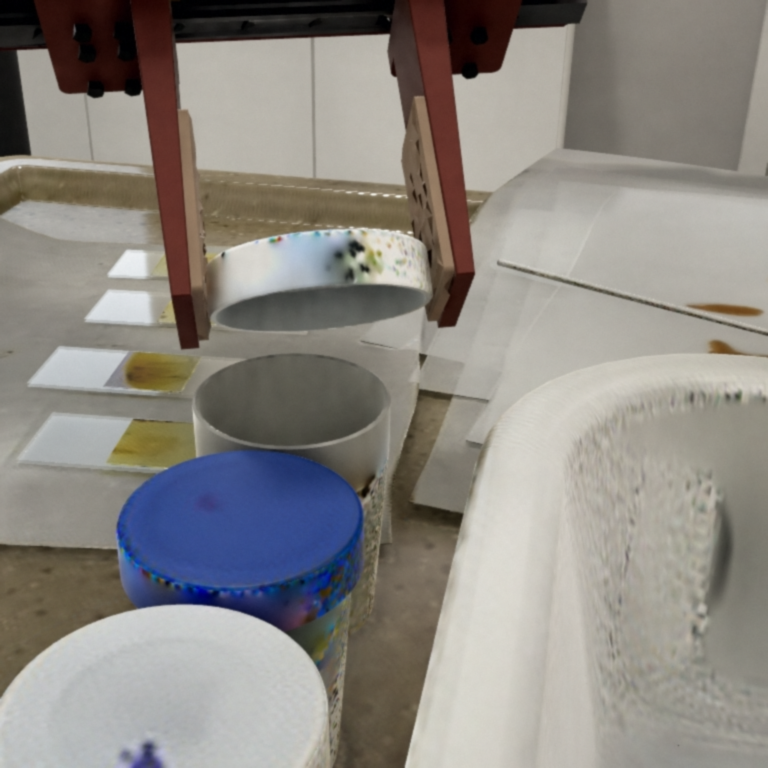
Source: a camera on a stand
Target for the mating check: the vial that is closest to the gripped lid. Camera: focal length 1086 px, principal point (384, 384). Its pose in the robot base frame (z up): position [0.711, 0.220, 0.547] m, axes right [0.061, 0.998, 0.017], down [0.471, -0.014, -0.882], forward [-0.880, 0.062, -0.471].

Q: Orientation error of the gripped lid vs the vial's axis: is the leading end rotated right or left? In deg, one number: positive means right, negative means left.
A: 4

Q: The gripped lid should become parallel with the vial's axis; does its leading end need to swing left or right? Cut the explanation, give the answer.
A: Left

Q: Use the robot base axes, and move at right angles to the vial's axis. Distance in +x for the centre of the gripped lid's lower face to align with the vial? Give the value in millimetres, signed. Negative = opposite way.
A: 1.4

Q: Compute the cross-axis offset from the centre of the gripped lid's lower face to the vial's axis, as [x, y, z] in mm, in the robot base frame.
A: [1.4, -6.0, 0.0]

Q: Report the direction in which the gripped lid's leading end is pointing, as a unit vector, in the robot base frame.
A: [0.58, 0.08, -0.81]

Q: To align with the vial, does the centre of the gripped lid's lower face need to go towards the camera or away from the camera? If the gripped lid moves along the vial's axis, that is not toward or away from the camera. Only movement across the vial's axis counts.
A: Towards

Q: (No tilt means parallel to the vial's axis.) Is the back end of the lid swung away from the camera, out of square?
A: Yes

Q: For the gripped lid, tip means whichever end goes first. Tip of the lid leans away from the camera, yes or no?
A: No
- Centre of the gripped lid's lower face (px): (321, 310)
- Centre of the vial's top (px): (292, 396)
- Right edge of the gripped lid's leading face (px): (432, 300)
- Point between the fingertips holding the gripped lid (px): (322, 308)
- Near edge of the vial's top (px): (291, 448)
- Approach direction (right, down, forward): [-0.02, 0.88, 0.47]
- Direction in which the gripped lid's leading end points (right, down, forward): [0.10, 0.99, -0.13]
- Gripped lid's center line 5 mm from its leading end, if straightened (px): (321, 285)
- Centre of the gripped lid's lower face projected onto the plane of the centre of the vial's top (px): (322, 392)
